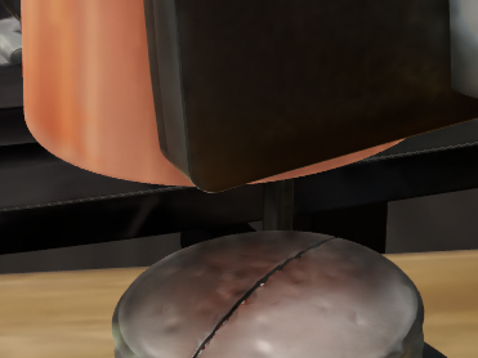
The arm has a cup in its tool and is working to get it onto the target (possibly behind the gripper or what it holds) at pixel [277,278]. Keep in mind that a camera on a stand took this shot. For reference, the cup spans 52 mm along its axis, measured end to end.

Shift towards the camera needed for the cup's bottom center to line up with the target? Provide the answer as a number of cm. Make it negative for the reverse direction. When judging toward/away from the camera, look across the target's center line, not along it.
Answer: 0.8

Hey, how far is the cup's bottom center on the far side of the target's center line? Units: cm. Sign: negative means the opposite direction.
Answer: 0.8

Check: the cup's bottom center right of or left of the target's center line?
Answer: Left

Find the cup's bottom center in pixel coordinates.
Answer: (235, 95)

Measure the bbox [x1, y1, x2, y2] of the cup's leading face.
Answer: [25, 16, 447, 193]

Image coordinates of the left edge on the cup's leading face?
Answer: (23, 105)

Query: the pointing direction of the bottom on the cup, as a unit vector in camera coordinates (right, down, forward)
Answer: [0.07, 0.78, 0.63]

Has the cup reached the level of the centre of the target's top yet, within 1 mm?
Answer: No

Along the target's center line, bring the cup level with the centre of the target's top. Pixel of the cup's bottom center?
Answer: (238, 242)
